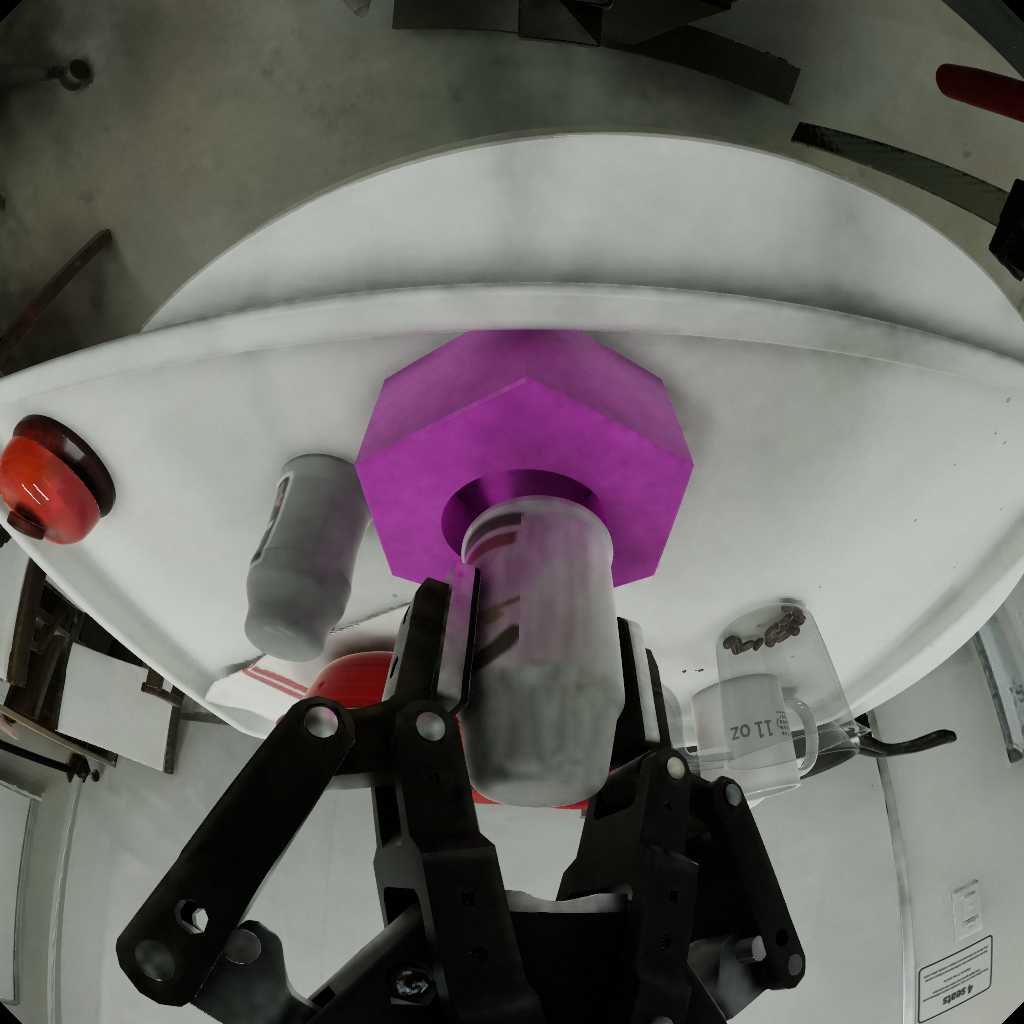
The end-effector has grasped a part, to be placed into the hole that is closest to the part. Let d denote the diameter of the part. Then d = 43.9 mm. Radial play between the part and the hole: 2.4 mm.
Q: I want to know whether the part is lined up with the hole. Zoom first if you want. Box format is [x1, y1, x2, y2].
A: [330, 360, 800, 830]
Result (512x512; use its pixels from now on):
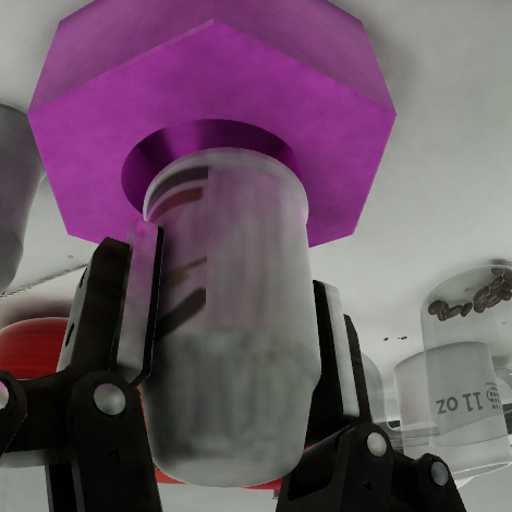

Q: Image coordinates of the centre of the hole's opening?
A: (211, 184)

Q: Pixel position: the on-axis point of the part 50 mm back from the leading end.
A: (226, 378)

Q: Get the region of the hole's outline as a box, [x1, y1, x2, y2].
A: [121, 118, 301, 234]

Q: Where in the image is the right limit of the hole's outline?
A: (301, 182)

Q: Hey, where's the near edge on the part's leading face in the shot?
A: (225, 144)

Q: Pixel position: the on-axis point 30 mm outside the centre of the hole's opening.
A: (212, 283)

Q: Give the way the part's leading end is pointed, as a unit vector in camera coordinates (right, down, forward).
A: [0.03, -0.64, 0.77]

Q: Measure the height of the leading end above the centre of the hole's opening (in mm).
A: 5 mm

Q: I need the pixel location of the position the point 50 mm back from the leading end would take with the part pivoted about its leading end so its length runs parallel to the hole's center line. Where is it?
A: (229, 391)

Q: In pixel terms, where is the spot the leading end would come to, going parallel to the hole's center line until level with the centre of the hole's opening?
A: (225, 194)

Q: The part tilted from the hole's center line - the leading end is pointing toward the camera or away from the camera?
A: away

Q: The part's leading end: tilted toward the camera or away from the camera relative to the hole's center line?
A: away

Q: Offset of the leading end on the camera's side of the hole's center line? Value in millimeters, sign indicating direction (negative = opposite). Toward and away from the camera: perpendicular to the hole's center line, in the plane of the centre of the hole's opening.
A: -4

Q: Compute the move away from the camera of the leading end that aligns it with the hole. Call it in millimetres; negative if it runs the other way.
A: -4
